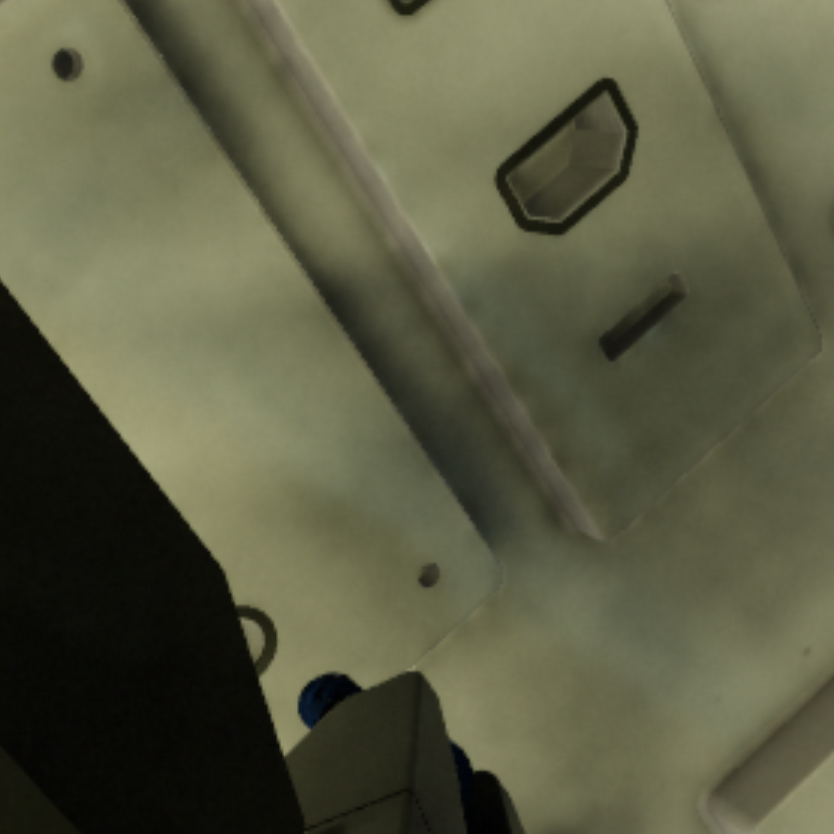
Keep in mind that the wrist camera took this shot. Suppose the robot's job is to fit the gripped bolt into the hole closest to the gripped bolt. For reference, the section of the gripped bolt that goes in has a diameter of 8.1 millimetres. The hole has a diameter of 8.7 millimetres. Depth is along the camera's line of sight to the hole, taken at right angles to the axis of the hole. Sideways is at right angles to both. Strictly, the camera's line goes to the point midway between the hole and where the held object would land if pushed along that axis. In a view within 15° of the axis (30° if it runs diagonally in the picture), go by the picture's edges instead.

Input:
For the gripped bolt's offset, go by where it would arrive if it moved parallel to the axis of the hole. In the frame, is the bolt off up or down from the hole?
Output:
up

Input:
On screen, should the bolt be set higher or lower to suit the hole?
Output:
lower

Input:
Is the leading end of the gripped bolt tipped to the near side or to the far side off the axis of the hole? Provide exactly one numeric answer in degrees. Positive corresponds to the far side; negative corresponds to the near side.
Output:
6
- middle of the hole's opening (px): [237, 647]
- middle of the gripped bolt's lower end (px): [327, 701]
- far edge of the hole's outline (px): [256, 665]
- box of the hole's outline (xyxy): [209, 618, 265, 675]
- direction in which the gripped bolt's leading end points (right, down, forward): [-0.30, -0.24, 0.92]
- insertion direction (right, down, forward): [-0.37, -0.30, 0.88]

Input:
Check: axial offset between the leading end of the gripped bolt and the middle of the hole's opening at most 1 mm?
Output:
no
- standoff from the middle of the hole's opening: 28 mm
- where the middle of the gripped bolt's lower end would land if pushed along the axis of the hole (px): [241, 622]
